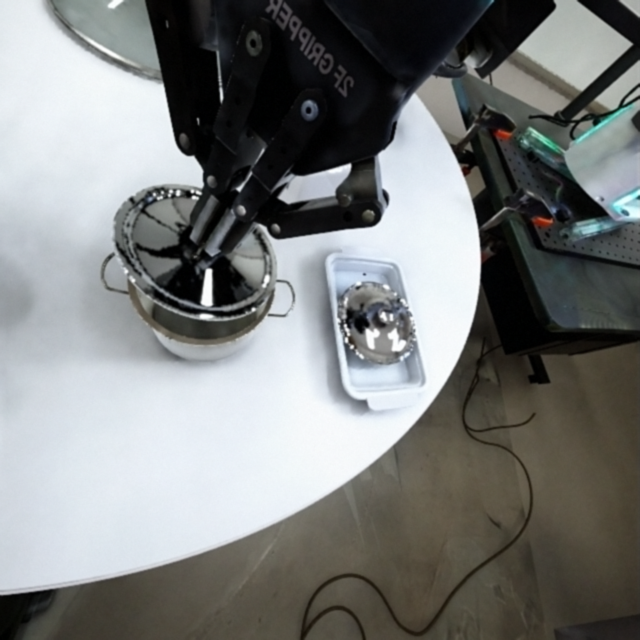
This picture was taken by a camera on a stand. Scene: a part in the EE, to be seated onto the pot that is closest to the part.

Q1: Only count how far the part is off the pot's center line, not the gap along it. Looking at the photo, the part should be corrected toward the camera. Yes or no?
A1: Yes

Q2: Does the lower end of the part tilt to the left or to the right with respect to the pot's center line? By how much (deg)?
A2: 14.3° left
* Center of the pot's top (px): (207, 279)
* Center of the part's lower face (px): (206, 250)
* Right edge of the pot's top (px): (275, 283)
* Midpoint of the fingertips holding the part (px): (210, 242)
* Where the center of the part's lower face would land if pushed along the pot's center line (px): (206, 268)
